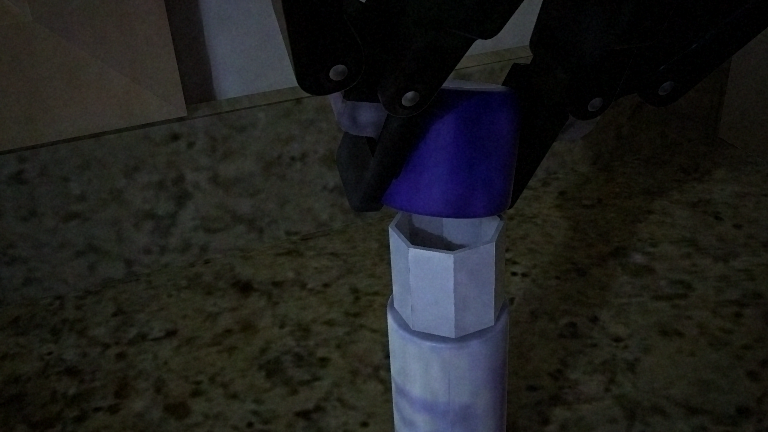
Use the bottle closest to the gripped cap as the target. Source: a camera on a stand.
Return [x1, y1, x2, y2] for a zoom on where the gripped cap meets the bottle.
[320, 30, 570, 280]
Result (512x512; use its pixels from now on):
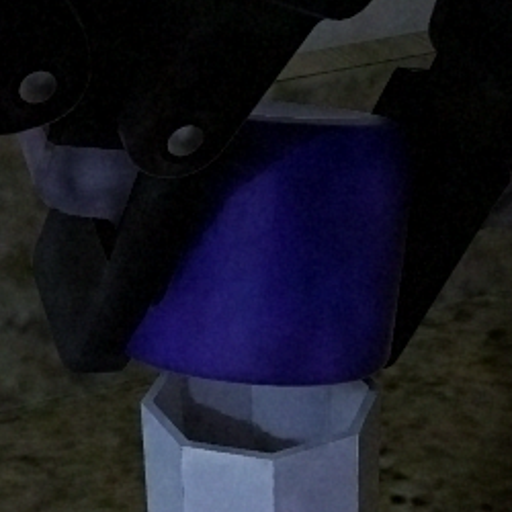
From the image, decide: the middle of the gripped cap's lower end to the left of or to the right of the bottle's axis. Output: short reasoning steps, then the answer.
Bottom at (247, 354), bottle at (259, 393)
Gap along the axis ≈ 6.4 mm
Pushed straight on, it lands at (248, 396)
Its miss has a component of 11.5 px to the left
Scale that way ≈ 7.63 px/mm
Offset = 11.5 / 7.63 = 1.5 mm
=> left
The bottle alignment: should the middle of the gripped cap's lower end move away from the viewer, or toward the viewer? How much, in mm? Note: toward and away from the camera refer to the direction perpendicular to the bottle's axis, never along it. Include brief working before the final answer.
Bottom at (247, 354), bottle at (259, 393)
Gap along the axis ≈ 6.4 mm
Pushed straight on, it lands at (248, 396)
Its miss has a component of 2.5 px toward the viewer
Scale that way ≈ 3.95 px/mm
Offset = 2.5 / 3.95 = 0.6 mm
=> 0.6 mm away
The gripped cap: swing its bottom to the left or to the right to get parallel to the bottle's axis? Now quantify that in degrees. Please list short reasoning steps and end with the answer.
Bottom at (247, 354)
30 mm back along its center line: (267, 120)
If it were straight, that would be at (241, 137)
The difference has a component of 26.8 px to the right
At about 8.21 px/mm, that's 26.8 / 8.21 = 3.3 mm
Its rear end leans asin(3.3 / 30) = 6° that way, so its bottom points to the left
=> 6 degrees right
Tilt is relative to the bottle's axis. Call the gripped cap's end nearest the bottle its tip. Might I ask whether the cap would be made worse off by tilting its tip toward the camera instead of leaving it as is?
Yes
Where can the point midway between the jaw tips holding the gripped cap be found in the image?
(210, 328)
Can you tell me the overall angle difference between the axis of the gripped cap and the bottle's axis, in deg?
18
